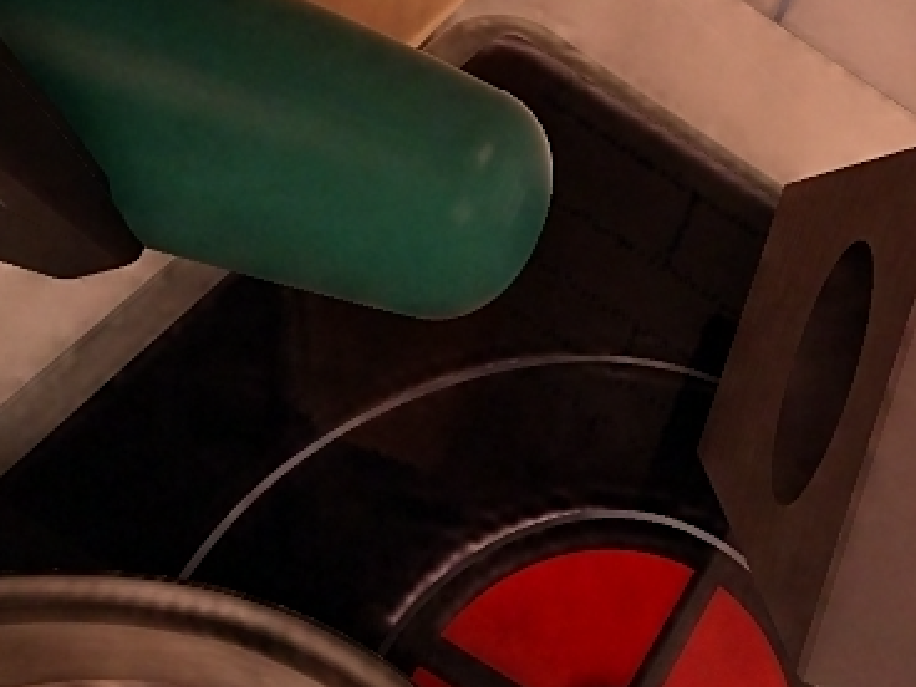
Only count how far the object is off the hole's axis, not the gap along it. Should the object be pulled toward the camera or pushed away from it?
pulled

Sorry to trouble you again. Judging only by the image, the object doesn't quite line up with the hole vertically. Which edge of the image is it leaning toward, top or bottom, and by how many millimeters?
Top, 4.7 mm

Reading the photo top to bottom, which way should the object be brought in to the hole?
Toward the bottom

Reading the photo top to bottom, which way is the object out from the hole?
Toward the top
